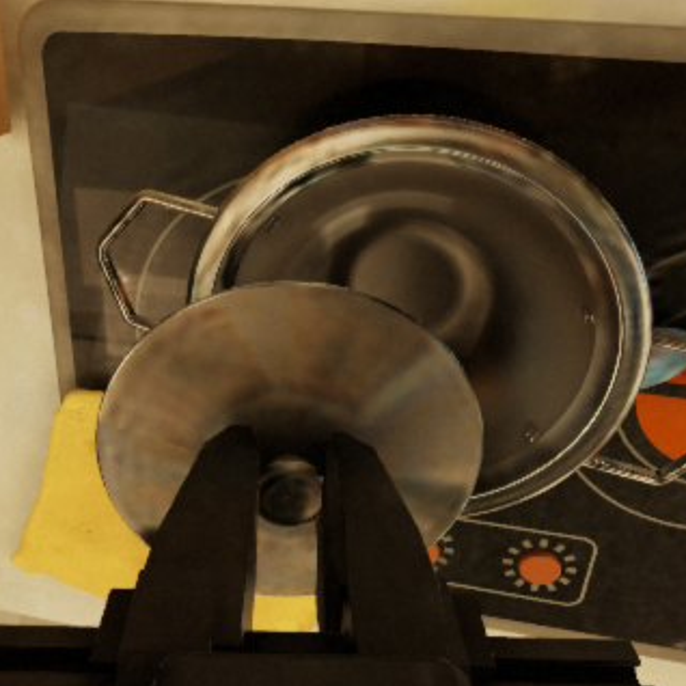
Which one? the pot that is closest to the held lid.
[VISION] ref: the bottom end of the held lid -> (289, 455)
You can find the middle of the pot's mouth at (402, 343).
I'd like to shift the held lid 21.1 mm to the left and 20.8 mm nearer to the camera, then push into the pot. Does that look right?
Not yet. That move goes the wrong way. Tilt the held lid's rear end 10 degrees to the left, pivoting on its leading end. Shift the held lid 21.1 mm to the right and 20.8 mm nearer to the camera. Then slide it straight in.
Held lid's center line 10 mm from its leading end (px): (289, 489)
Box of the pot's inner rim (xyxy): [213, 150, 613, 496]
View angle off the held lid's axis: 41 degrees
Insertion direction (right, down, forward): [0.17, -0.36, 0.92]
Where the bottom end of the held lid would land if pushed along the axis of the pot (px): (302, 403)
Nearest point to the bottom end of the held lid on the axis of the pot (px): (402, 391)
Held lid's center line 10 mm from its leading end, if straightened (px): (281, 489)
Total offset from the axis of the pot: 29.6 mm
